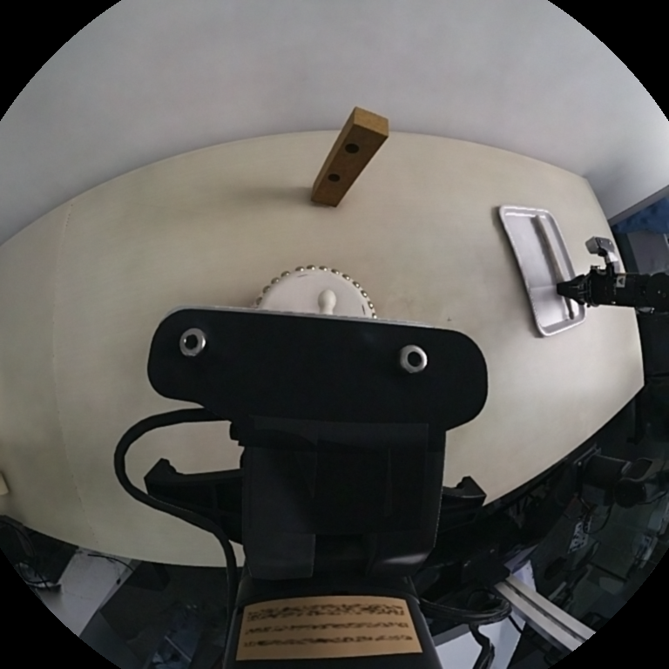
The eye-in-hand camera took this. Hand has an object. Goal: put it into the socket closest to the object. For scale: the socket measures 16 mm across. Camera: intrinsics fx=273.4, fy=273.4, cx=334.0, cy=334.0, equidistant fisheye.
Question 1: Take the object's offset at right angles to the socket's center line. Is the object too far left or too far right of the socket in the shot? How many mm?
Left, 10.0 mm

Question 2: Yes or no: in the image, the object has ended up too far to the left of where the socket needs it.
Yes

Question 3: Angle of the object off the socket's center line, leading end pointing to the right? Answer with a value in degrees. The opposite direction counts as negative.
-1

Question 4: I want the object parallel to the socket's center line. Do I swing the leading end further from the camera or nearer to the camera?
nearer

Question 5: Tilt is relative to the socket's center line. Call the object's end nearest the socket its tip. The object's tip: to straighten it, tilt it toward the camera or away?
Toward, by 12°.

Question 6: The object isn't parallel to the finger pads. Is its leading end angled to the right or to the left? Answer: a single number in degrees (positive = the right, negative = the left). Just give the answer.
0

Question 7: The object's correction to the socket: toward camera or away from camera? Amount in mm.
Away from camera, 6.1 mm.

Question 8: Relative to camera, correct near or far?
Far
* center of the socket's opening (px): [352, 148]
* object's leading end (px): [327, 290]
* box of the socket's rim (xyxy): [345, 143, 359, 153]
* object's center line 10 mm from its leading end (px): [326, 301]
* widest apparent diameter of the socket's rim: 14 px
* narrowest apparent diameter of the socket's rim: 10 px
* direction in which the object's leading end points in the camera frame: [0.06, -0.93, 0.35]
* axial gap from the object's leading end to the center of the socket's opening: 178.5 mm
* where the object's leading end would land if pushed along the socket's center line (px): [343, 143]
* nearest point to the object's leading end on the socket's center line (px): [339, 293]
